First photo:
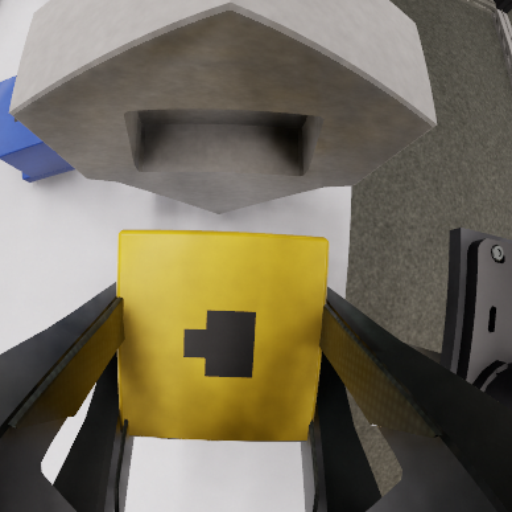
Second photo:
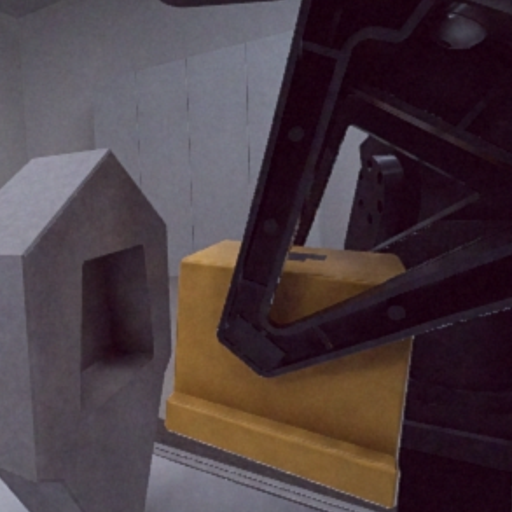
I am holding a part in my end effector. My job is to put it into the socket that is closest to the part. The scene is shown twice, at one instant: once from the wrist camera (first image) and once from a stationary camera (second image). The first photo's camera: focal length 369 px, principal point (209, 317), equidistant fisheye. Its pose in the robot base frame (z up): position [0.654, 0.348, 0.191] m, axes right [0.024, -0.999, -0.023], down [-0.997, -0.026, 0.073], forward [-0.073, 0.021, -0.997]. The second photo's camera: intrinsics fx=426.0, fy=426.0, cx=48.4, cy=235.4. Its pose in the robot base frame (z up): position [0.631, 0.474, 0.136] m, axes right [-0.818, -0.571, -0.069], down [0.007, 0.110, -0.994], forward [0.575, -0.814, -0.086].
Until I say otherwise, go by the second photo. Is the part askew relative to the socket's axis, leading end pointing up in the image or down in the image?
up
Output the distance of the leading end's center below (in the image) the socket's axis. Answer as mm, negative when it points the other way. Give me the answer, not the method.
-2
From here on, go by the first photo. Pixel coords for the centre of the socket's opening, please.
(222, 147)
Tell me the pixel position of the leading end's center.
(222, 236)
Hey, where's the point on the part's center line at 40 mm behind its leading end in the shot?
(216, 385)
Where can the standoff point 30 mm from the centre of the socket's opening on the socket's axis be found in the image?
(220, 253)
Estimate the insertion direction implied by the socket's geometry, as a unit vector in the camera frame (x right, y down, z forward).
[0.02, -1.00, -0.07]
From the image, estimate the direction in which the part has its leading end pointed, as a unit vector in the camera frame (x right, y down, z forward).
[0.03, -0.99, -0.16]
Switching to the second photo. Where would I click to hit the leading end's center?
(199, 320)
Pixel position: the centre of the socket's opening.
(120, 319)
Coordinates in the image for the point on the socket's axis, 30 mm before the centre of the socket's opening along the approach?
(214, 329)
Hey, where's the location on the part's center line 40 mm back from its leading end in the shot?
(365, 352)
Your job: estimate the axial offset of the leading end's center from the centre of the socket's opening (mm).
26 mm
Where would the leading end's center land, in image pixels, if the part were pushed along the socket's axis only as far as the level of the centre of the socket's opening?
(120, 311)
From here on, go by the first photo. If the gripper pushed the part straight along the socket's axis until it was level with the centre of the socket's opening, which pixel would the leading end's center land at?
(224, 143)
